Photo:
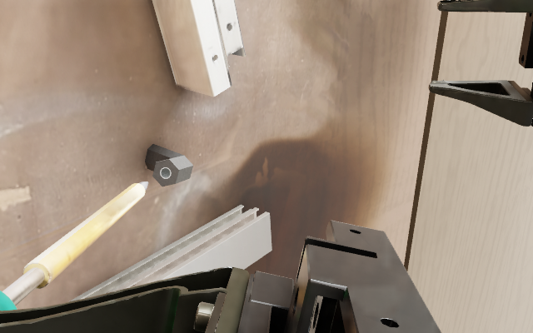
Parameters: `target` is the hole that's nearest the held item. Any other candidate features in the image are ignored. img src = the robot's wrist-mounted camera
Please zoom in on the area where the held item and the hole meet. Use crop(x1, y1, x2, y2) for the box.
crop(90, 120, 190, 220)
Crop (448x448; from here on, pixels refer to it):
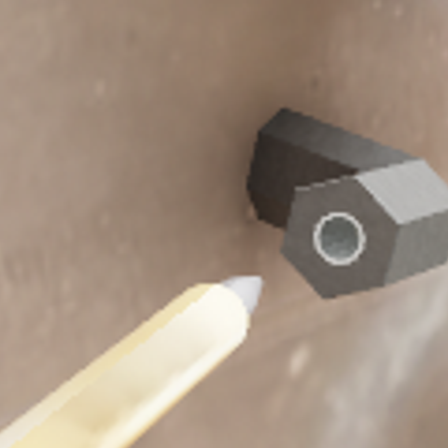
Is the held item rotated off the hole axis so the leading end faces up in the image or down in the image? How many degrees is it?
Up, 6°
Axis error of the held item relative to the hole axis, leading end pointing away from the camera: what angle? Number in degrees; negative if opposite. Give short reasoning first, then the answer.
Leading end at (255, 283)
50 mm back along its center line: (162, 360)
If it were straight, that would be at (88, 337)
The difference has a component of 59.6 px closer to the camera
At about 7.7 px/mm, that's 59.6 / 7.7 = 7.7 mm
Its tail end leans asin(7.7 / 50) = 9° that way, so its leading end points farther from the camera
Answer: +9
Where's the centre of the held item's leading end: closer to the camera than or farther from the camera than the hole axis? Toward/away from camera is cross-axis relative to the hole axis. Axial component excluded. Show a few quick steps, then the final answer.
Leading end at (255, 283), hole at (339, 238)
Gap along the axis ≈ 37.2 mm
Pushed straight in, it lands at (351, 251)
Its miss has a component of 7.9 px closer to the camera
Scale that way ≈ 6.13 px/mm
Offset = 7.9 / 6.13 = 1.3 mm
Answer: Closer
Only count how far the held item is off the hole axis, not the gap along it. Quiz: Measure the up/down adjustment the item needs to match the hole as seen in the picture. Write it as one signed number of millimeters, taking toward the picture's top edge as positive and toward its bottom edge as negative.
+2.5 mm
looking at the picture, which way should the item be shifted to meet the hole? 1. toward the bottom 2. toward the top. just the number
2
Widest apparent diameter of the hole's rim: 45 px
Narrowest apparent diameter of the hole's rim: 41 px
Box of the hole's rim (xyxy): [318, 216, 360, 260]
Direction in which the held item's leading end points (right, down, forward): [0.01, -0.16, 0.99]
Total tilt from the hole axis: 11°
